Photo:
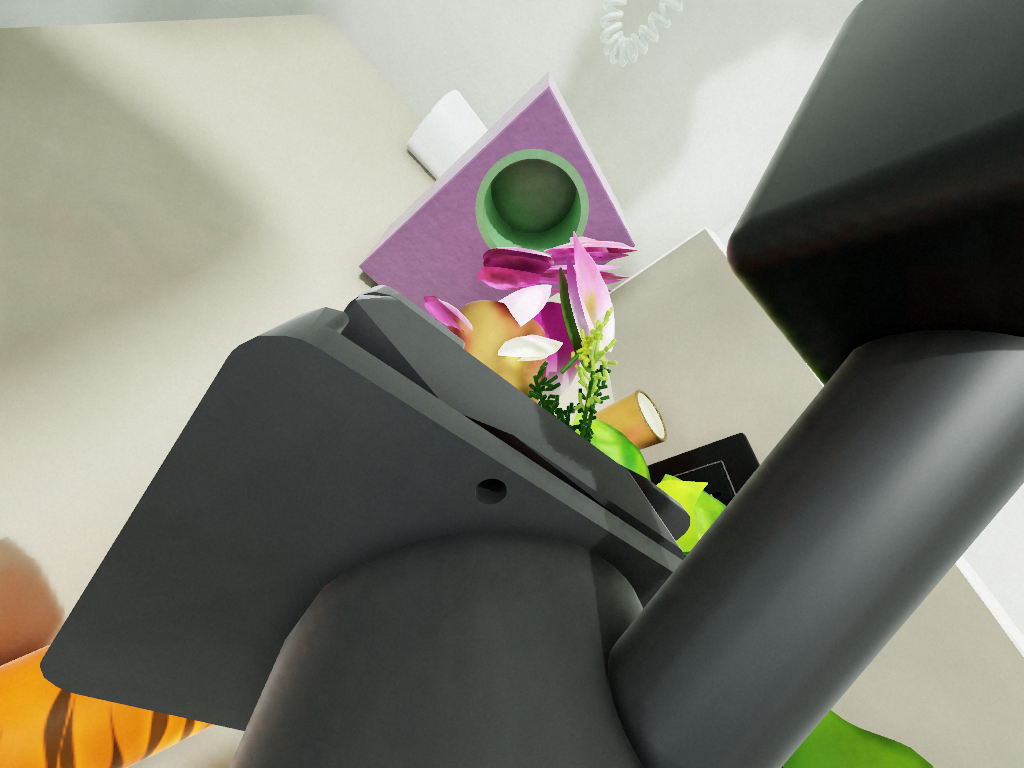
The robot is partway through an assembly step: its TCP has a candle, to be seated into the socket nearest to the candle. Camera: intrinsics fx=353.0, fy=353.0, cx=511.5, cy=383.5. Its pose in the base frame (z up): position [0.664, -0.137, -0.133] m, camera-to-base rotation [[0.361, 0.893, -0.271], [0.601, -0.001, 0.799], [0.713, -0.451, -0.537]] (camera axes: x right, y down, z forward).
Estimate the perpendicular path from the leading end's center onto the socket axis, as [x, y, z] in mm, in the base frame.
[-8.5, -11.4, 27.4]

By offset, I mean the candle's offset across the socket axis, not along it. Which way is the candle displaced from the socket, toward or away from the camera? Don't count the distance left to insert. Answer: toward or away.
away

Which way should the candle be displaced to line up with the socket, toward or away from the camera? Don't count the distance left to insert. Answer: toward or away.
toward

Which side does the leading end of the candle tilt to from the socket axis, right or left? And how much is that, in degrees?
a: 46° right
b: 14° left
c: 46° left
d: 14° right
d

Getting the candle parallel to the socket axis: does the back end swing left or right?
Right

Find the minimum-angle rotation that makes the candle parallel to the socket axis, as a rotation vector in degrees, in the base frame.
[-11, -14, 4]

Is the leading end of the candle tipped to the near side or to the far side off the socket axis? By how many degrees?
11° to the near side

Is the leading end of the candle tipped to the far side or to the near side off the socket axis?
Near side

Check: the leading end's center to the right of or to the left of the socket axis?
Left

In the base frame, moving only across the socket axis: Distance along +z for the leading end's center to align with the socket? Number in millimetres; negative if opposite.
27.4

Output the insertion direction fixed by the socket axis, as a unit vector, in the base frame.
[-0.80, 0.60, 0.00]

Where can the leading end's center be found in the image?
x=503, y=338

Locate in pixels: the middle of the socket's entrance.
x=531, y=214

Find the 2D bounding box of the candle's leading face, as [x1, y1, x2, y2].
[455, 297, 552, 371]

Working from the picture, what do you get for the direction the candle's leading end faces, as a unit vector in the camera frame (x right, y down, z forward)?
[0.32, -0.78, 0.53]

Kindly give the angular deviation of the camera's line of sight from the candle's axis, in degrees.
52

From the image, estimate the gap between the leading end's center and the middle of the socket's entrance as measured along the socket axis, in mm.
66.5

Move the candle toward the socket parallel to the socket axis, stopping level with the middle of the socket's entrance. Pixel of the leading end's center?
x=513, y=266

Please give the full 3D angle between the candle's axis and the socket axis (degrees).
18
